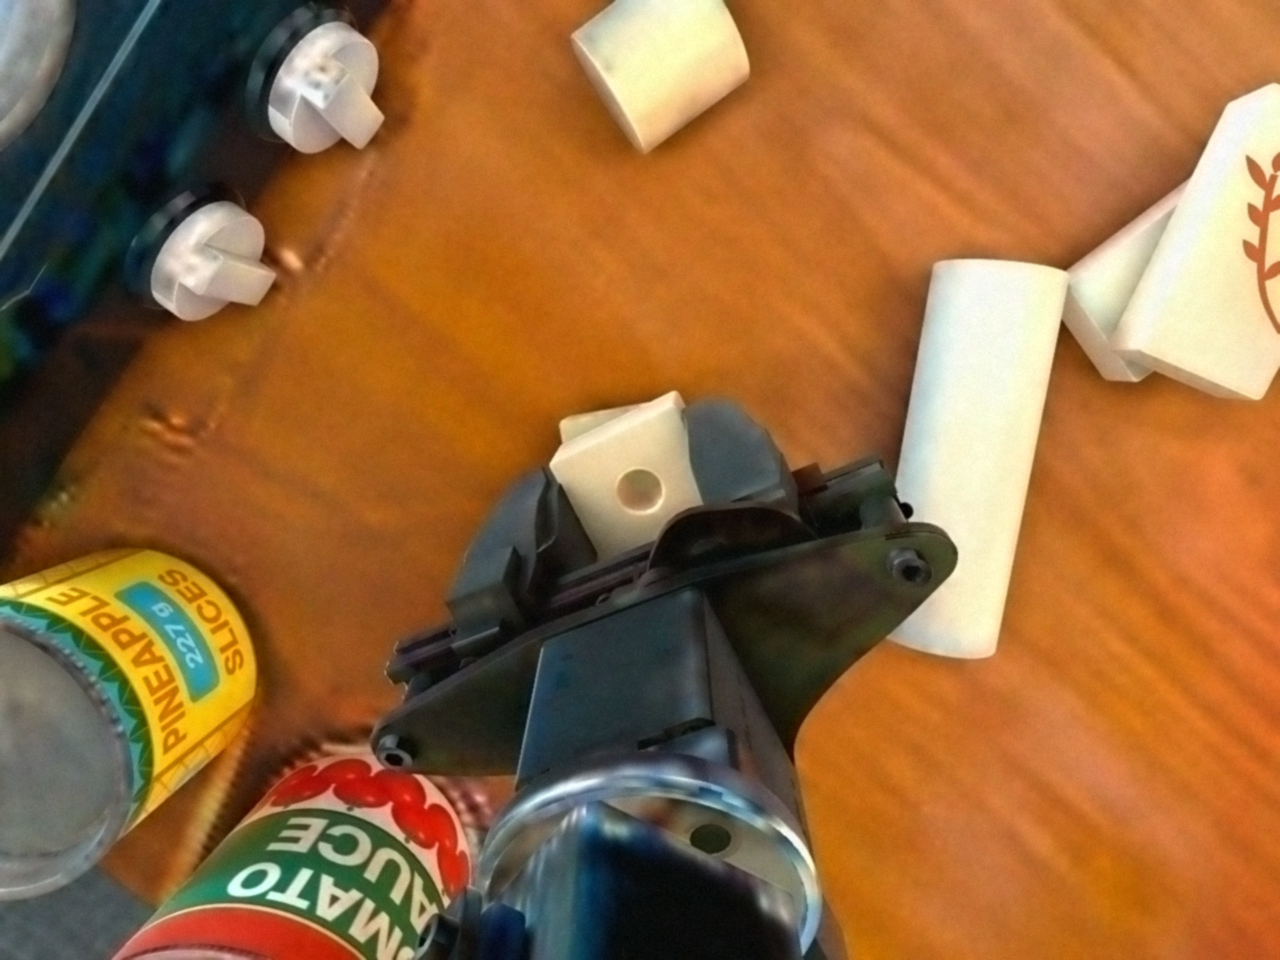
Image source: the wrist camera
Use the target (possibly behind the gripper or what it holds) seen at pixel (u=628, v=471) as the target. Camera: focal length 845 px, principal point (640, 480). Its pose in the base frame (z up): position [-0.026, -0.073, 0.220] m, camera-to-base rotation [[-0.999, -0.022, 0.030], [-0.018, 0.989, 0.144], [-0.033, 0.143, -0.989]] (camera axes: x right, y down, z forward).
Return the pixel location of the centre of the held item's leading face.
(645, 472)

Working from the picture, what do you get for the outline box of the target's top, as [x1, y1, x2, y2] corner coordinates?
[557, 399, 698, 540]

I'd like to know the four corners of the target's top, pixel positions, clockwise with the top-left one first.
(557, 420), (678, 399), (698, 521), (579, 540)

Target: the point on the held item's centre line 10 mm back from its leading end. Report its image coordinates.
(642, 485)

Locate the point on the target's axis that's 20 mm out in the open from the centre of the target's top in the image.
(624, 483)

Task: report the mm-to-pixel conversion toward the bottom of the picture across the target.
4.1

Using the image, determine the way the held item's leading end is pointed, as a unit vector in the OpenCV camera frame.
[0.08, -0.32, 0.94]

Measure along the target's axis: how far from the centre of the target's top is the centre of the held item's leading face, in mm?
Unclear when looking along the axis: roughly 0 to 16 mm. A side view would help.

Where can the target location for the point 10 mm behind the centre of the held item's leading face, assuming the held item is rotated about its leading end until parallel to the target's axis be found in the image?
(644, 478)

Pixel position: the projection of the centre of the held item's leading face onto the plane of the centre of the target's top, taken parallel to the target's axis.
(646, 468)

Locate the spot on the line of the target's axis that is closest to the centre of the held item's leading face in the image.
(626, 474)

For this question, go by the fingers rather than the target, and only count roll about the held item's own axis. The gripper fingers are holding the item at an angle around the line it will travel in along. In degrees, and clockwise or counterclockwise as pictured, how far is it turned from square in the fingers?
3 degrees, counterclockwise

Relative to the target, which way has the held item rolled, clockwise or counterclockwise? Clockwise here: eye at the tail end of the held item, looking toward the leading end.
Counterclockwise

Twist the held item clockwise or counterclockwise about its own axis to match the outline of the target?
Clockwise

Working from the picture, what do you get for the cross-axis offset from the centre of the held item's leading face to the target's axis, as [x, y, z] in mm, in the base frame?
[4.4, 0.8, 0.0]

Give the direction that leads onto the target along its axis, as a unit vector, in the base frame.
[0.00, 0.00, -1.00]

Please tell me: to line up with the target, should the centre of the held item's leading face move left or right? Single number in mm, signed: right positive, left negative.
-4.4

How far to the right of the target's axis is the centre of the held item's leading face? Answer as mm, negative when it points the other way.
4.4

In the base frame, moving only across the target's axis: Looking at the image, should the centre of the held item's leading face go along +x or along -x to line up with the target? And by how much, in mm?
4.4 mm +x

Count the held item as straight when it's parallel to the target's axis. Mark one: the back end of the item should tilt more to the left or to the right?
right

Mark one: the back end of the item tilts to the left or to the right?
left

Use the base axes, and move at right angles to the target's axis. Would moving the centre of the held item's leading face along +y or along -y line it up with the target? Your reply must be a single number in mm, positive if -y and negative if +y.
-0.8

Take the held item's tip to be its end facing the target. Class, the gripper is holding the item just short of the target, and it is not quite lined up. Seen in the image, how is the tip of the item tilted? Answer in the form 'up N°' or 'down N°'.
up 10°

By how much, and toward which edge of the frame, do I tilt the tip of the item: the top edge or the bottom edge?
10° toward the bottom edge

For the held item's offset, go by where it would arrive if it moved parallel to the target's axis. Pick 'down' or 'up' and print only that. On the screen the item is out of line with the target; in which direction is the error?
up

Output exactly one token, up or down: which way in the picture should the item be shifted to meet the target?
down
